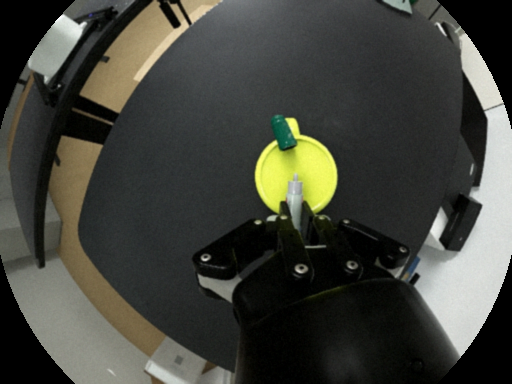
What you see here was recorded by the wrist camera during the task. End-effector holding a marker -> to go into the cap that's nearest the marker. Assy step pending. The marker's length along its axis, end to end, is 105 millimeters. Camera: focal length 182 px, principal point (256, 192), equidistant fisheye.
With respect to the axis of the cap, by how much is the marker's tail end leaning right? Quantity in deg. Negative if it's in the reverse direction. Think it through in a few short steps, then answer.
Leading end at (295, 173)
30 mm back along its center line: (294, 205)
If it were straight, that would be at (306, 204)
The difference has a component of 12.5 px left
At about 1.08 px/mm, that's 12.5 / 1.08 = 11.6 mm
Its tail end leans asin(11.6 / 30) = 23° that way, so its leading end points right
=> -23

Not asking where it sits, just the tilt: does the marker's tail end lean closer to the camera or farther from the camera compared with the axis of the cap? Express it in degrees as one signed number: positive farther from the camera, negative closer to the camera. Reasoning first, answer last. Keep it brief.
If it were straight, the marker would be seen about 88° from end-on
It's seen about 91° from end-on
Its tail end leans 91 - 88 = 3° farther from the camera, so its leading end points closer to the camera
=> 3
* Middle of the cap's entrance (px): (288, 148)
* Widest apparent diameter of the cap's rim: 15 px
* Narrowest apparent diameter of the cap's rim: 3 px
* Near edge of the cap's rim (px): (288, 146)
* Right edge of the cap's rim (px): (296, 145)
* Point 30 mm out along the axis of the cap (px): (300, 177)
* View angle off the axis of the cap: 80°
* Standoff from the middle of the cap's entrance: 24.6 mm
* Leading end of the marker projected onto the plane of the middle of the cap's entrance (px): (286, 148)
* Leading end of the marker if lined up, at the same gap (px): (298, 172)
